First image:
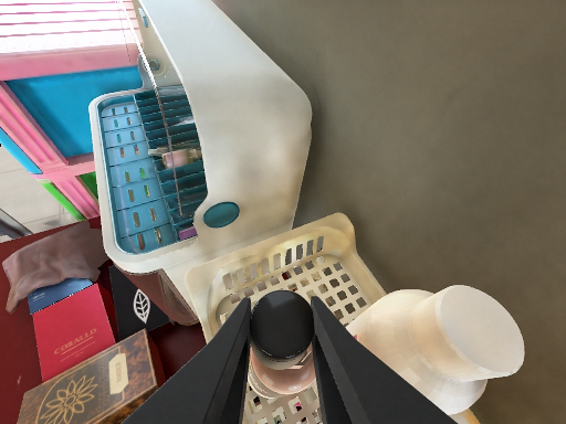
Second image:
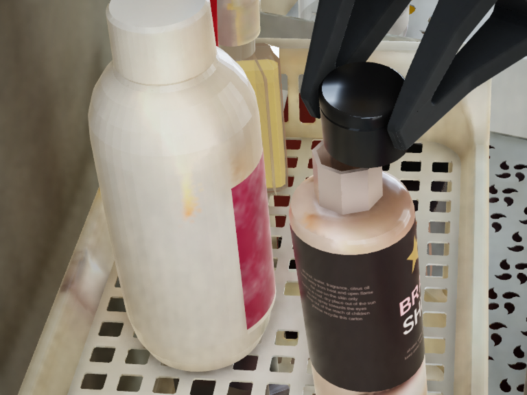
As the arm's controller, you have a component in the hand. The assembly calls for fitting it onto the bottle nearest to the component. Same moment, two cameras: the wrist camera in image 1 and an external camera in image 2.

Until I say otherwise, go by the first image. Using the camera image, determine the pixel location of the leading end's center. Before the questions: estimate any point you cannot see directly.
(279, 335)
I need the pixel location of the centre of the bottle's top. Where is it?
(294, 340)
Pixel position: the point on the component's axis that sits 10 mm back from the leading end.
(279, 328)
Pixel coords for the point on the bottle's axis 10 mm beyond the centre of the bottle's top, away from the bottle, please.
(297, 336)
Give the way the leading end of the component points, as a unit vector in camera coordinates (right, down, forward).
[-0.02, 0.66, 0.75]
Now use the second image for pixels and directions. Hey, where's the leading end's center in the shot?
(366, 138)
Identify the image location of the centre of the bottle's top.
(346, 152)
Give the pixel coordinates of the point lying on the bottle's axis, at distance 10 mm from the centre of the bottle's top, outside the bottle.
(345, 126)
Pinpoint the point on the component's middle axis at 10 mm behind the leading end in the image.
(367, 112)
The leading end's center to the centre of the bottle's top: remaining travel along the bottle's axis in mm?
9 mm
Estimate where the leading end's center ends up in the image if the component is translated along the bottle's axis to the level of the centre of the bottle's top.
(367, 161)
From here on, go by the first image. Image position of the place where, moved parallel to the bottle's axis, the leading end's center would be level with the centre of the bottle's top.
(278, 339)
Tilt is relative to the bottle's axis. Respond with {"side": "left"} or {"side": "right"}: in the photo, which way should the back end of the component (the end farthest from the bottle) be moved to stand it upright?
{"side": "right"}
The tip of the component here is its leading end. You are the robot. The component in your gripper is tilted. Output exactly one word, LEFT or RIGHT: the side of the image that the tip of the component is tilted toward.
RIGHT
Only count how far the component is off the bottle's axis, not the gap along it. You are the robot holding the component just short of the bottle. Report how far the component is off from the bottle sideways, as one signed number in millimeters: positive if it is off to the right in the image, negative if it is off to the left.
-8 mm
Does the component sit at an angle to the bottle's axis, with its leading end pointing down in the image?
Yes
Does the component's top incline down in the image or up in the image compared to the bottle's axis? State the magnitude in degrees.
4° up
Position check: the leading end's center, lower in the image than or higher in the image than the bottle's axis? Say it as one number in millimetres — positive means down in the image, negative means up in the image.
-1
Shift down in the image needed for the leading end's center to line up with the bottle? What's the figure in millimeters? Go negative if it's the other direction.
1
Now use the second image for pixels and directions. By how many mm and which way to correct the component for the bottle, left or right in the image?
6 mm left
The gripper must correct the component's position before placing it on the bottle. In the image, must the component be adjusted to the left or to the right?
To the left
